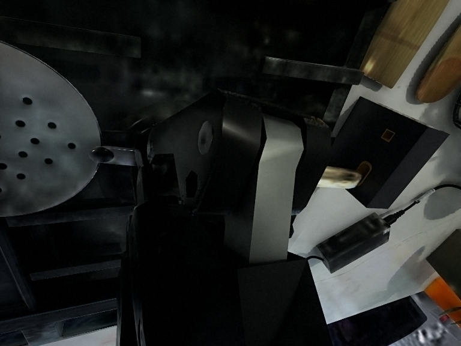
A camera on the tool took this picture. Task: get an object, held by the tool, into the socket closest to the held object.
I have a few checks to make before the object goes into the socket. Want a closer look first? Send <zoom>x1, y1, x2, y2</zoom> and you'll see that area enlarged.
<zoom>300, 130, 400, 230</zoom>
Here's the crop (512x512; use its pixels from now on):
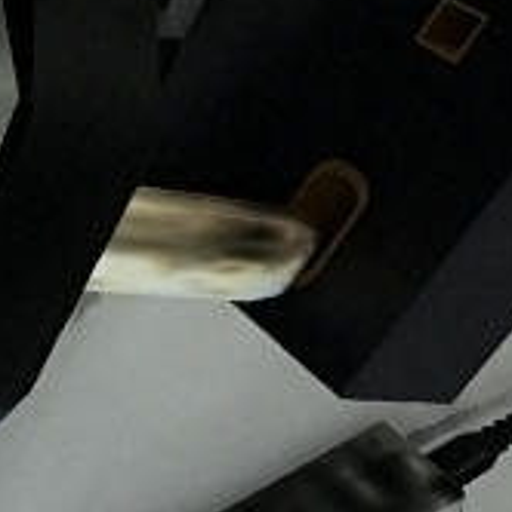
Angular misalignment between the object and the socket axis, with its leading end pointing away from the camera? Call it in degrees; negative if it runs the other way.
3
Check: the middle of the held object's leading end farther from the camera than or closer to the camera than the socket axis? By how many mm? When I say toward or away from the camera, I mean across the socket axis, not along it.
2.5 mm farther
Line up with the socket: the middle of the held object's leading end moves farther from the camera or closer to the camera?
Closer
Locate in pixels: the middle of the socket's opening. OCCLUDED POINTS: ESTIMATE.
[313, 223]
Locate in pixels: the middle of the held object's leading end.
[291, 256]
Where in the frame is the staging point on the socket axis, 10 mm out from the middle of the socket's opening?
[278, 218]
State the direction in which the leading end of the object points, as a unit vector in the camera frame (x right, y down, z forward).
[0.86, 0.08, 0.51]
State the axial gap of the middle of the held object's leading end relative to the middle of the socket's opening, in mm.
1.0
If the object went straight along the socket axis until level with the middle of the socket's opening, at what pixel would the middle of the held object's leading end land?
[295, 257]
